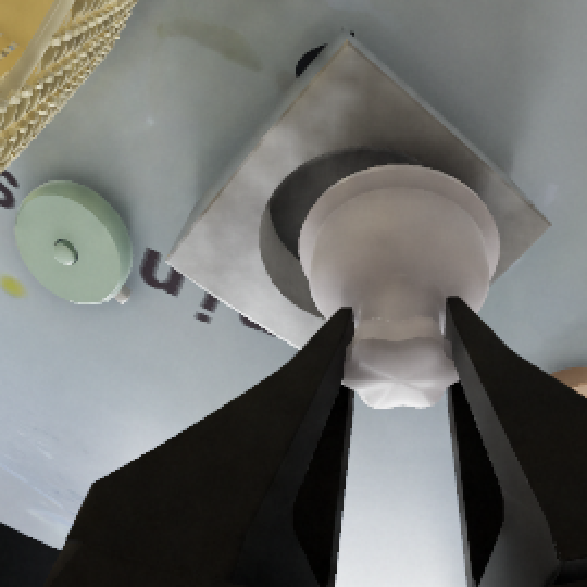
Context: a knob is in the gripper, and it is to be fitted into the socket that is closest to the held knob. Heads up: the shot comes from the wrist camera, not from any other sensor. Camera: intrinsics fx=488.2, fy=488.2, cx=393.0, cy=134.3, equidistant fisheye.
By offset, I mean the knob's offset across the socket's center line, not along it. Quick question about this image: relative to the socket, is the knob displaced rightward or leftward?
It's displaced rightward.
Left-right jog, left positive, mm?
9 mm
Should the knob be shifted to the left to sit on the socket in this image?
Yes
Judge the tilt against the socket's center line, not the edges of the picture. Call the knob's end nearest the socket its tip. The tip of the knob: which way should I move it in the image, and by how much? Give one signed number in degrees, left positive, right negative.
9°
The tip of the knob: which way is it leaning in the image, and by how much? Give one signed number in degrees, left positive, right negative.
-9°
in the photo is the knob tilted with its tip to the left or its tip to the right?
right
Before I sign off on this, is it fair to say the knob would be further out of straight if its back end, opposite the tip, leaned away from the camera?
Yes
